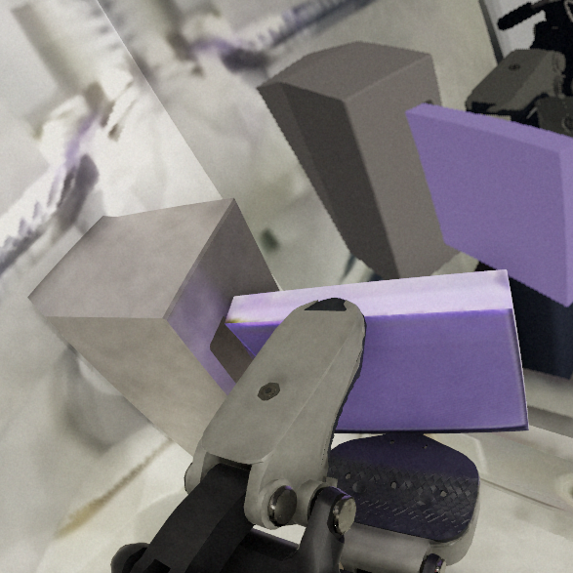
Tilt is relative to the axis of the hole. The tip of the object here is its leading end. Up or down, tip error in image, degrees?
Down 4.2°
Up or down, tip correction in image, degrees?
Up 4.2°
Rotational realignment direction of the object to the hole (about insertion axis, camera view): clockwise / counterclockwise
clockwise
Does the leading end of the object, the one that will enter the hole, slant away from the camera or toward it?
away
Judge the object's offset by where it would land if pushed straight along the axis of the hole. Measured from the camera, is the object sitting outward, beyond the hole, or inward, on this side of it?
Outward
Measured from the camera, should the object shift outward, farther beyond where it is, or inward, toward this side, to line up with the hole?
Inward
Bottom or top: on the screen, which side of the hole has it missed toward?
top
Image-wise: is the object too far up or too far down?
Too far up
